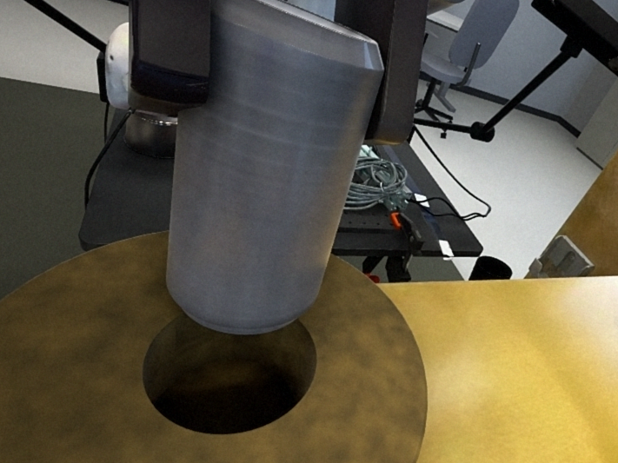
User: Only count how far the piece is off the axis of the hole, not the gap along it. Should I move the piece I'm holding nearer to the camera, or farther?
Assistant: I should move it nearer.

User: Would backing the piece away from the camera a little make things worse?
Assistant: Yes

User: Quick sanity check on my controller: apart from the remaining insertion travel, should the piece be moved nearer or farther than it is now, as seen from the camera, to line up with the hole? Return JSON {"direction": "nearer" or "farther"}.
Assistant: {"direction": "nearer"}

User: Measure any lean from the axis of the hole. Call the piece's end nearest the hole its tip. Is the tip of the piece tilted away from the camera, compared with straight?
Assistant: No
